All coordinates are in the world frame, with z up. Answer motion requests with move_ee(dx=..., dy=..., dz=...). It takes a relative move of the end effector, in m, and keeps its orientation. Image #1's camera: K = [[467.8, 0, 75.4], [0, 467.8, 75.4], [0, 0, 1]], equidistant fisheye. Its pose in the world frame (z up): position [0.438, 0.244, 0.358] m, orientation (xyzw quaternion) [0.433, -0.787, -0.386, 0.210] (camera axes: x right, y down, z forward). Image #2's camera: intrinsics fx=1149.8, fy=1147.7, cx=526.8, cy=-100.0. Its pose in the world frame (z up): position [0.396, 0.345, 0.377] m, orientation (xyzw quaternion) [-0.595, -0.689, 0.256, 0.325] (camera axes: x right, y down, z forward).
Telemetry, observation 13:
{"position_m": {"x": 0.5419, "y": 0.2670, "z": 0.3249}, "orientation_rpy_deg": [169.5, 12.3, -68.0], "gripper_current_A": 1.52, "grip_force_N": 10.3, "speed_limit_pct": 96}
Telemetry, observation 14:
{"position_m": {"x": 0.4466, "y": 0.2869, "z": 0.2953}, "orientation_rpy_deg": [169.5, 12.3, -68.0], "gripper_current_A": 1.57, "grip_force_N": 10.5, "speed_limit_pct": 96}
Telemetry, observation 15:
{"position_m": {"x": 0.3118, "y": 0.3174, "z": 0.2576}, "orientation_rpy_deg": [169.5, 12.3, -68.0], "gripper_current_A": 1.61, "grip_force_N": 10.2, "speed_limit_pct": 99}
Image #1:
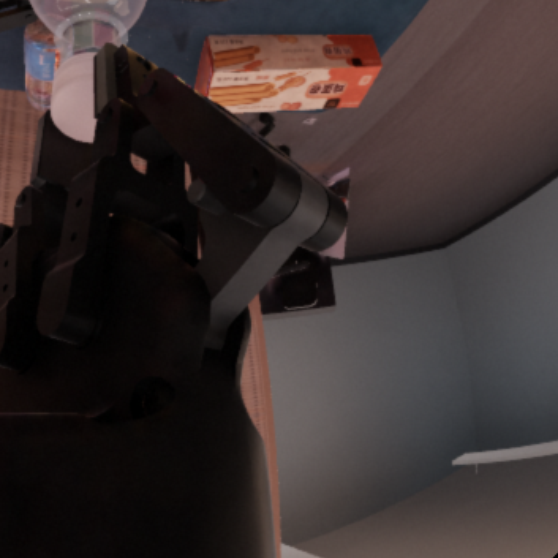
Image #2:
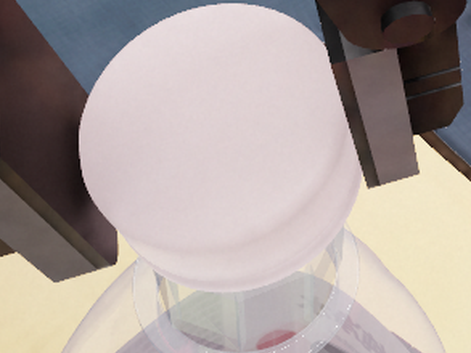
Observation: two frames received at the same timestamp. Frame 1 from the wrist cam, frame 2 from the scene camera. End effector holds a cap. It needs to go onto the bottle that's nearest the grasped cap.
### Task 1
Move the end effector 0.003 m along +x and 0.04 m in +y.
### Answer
move_ee(dx=0.0030, dy=0.0400, dz=0.0000)

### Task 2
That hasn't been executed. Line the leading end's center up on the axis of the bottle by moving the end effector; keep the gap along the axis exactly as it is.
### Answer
move_ee(dx=0.0000, dy=0.0004, dz=0.0000)

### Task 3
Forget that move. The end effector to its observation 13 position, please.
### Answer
move_ee(dx=0.2301, dy=-0.0504, dz=0.0673)
